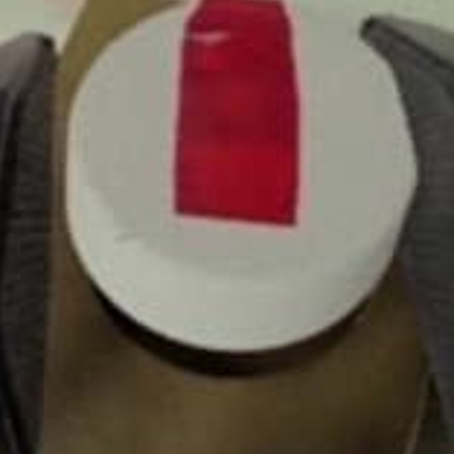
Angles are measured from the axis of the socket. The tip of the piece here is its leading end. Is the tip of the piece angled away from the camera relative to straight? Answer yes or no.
no

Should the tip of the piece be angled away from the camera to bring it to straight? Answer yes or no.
yes

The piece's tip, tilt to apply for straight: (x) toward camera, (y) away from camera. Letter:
y

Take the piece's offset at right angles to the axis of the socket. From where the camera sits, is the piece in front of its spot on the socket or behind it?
in front

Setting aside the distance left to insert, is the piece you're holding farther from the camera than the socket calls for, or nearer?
Nearer

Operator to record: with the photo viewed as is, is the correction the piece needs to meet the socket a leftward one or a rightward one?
Rightward

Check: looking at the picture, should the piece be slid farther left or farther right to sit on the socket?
Farther right
